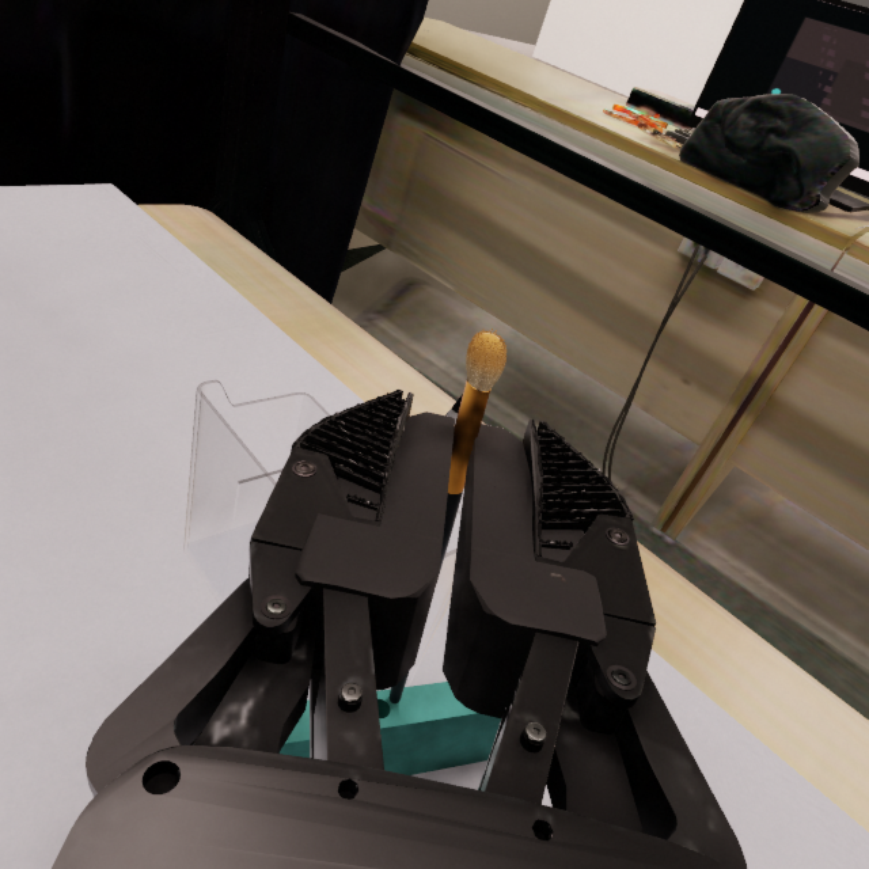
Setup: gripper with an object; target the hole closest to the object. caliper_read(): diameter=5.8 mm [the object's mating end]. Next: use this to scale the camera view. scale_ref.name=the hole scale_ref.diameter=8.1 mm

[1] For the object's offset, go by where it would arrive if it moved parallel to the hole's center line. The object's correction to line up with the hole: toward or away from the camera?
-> Toward
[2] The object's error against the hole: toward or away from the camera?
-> Away
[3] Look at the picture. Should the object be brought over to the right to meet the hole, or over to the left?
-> left
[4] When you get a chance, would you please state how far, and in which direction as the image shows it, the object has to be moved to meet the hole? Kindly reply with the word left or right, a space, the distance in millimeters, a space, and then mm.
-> left 3.8 mm
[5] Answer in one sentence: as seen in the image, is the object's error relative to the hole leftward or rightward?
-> Its error is rightward.
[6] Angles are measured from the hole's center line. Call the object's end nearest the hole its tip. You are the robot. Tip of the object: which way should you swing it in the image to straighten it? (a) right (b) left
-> b
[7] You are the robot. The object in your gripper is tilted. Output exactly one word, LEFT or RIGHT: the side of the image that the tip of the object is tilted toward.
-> RIGHT
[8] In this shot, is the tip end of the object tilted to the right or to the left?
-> It's tilted to the right.
